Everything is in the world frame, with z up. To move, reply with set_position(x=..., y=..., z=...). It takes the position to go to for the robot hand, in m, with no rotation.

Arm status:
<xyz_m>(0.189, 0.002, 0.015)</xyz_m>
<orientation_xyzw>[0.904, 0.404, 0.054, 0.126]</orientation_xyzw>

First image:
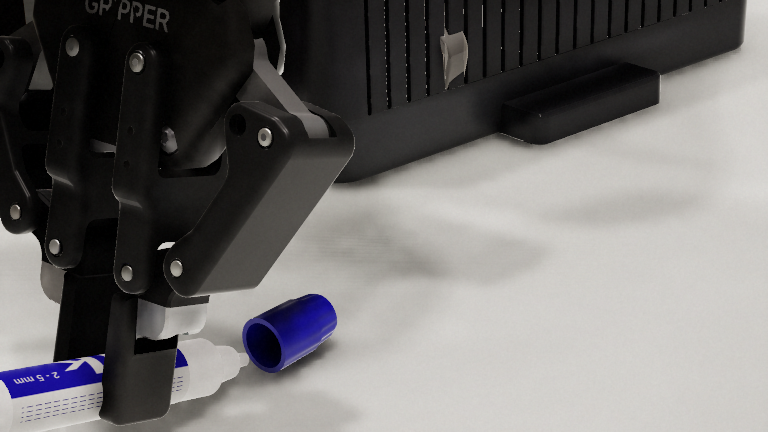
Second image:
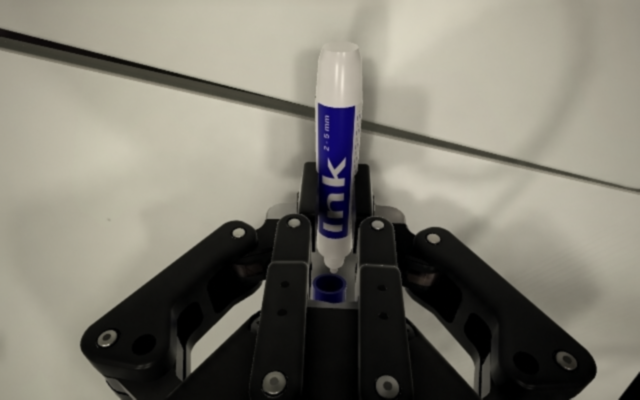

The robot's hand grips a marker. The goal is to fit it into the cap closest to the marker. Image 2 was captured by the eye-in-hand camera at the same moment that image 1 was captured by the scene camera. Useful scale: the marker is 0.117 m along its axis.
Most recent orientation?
[0.904, 0.404, 0.054, 0.126]
